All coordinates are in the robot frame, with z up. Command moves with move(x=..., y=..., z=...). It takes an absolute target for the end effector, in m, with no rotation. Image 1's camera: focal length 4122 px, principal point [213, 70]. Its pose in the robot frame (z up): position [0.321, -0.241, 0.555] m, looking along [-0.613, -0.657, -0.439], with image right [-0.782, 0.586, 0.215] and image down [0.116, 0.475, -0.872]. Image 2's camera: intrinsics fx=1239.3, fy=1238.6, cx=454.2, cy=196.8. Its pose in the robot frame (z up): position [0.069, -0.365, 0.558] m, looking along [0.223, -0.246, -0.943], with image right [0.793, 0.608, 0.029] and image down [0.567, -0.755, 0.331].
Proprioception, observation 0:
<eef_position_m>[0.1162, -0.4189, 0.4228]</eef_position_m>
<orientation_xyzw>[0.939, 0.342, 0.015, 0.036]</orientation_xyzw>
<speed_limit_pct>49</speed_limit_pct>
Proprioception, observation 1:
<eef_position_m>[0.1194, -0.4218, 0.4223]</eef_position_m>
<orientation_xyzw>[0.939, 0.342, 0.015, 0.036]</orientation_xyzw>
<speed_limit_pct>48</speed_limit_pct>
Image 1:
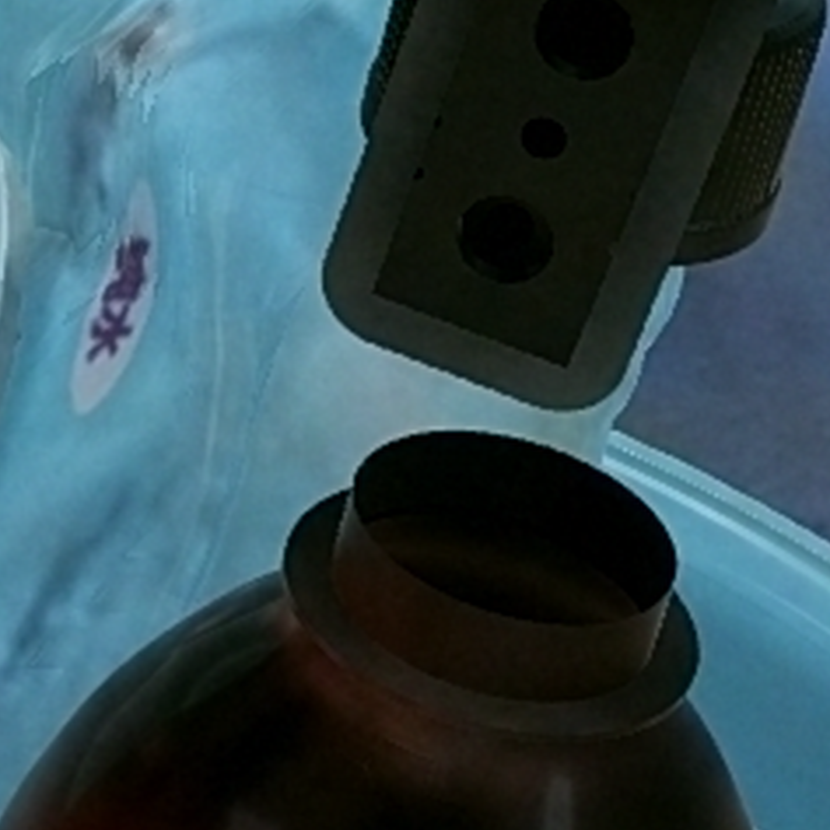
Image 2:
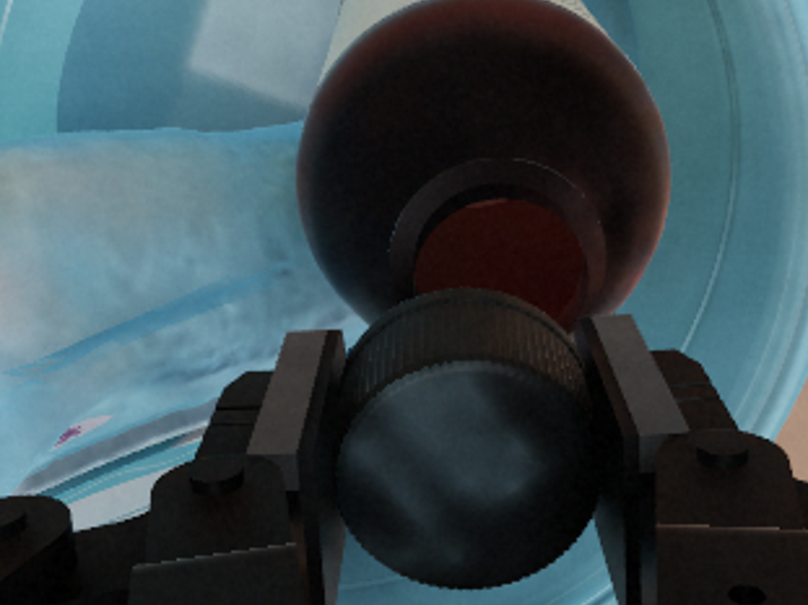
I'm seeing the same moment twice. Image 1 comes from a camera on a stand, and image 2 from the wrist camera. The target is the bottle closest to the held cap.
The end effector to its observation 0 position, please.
move(x=0.1162, y=-0.4189, z=0.4228)
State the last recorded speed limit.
48%
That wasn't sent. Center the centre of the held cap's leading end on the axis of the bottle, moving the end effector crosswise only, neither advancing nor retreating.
move(x=0.1216, y=-0.4145, z=0.4223)
